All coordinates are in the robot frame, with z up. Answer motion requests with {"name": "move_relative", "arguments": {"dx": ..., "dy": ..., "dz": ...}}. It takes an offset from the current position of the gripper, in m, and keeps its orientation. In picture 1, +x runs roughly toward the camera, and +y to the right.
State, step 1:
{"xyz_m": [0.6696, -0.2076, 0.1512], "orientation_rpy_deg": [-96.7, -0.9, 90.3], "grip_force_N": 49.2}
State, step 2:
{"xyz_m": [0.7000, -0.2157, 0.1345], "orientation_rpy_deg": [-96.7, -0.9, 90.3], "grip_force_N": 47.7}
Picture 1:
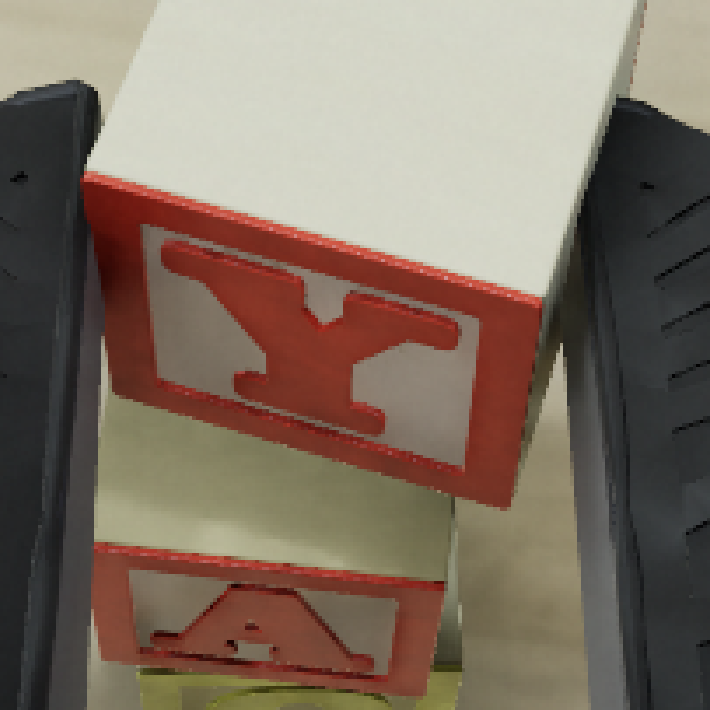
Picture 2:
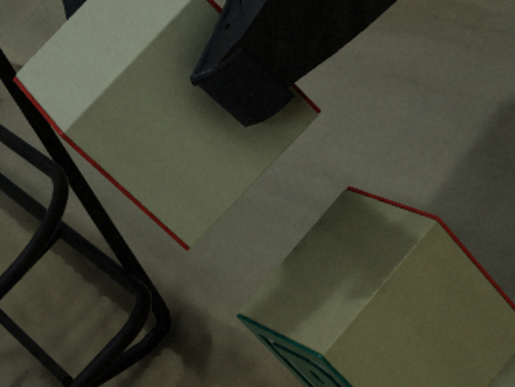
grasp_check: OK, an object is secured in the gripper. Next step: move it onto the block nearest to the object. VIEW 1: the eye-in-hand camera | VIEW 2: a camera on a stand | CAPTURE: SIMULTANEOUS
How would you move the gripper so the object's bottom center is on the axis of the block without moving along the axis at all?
{"name": "move_relative", "arguments": {"dx": -0.0017, "dy": -0.0060, "dz": 0.0000}}
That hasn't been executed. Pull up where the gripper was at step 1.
[0.6696, -0.2076, 0.1512]
